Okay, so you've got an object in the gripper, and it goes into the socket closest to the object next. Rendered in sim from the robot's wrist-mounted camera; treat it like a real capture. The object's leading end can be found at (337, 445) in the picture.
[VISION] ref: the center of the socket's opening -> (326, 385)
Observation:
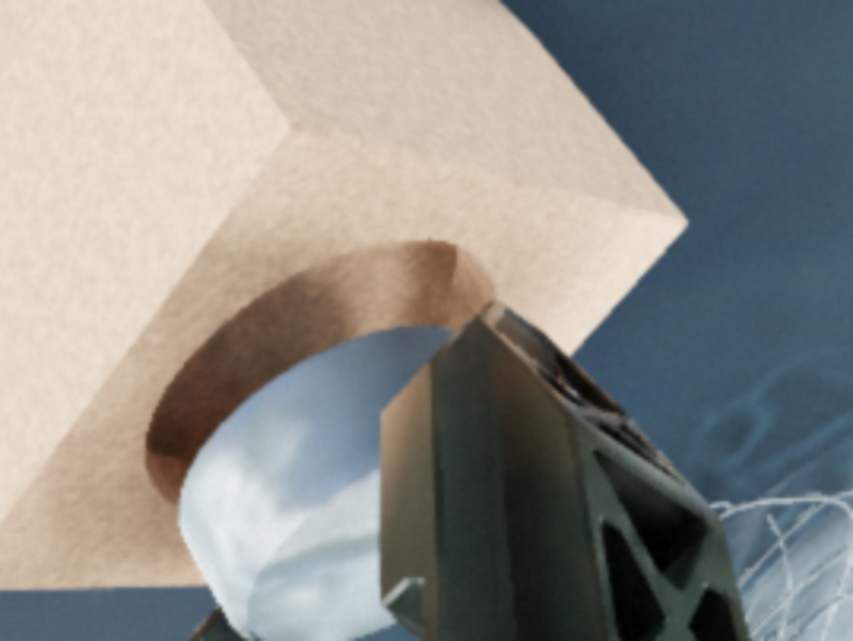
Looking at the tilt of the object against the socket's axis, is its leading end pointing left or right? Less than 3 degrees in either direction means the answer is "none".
none
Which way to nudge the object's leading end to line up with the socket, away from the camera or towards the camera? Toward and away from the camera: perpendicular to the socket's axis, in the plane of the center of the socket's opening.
Towards
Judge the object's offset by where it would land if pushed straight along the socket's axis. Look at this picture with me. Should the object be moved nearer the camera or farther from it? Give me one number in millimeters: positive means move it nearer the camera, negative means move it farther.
+6.1 mm
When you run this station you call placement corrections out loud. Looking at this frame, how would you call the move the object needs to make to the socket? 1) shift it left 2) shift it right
2
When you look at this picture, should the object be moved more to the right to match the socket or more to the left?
right
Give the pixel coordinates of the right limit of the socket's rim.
(493, 277)
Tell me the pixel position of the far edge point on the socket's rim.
(375, 462)
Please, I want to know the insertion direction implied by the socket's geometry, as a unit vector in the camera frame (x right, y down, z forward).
[-0.49, -0.73, 0.47]
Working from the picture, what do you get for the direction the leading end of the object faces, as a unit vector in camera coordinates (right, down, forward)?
[-0.48, -0.74, 0.48]
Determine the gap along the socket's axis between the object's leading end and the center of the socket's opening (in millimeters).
3.3
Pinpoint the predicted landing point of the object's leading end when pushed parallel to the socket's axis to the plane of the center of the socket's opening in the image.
(322, 422)
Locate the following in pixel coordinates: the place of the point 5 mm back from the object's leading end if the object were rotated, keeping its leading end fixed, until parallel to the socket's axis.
(360, 482)
